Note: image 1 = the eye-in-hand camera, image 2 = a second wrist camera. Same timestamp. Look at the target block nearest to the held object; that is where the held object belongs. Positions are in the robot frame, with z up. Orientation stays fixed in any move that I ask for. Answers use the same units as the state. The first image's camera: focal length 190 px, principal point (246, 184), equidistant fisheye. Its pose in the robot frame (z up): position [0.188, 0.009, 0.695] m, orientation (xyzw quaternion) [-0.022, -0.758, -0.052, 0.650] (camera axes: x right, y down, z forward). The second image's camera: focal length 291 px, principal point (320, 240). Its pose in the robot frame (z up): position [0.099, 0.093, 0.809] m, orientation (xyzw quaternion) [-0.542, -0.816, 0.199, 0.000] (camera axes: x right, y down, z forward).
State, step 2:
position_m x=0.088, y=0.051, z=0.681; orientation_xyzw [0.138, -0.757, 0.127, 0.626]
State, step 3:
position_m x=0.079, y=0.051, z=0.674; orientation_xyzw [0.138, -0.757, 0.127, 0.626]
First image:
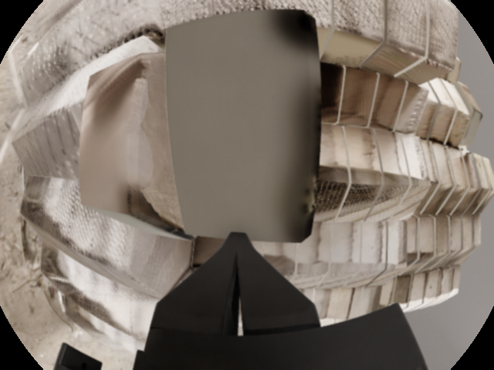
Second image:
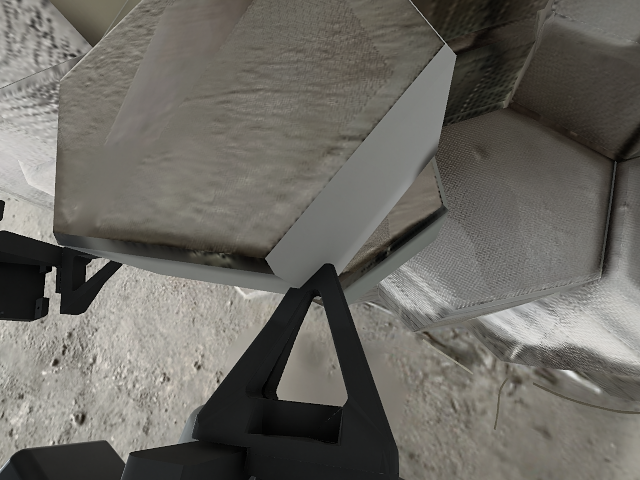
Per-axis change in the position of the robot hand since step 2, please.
x=-0.009, y=0.000, z=-0.007
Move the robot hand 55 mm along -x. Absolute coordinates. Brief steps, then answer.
Now at x=0.079, y=0.051, z=0.674
Move by x=-0.055, y=0.000, z=0.000
x: 0.079 - 0.055 = 0.024
y: 0.051 + 0.000 = 0.051
z: 0.674 + 0.000 = 0.674
So: x=0.024, y=0.051, z=0.674
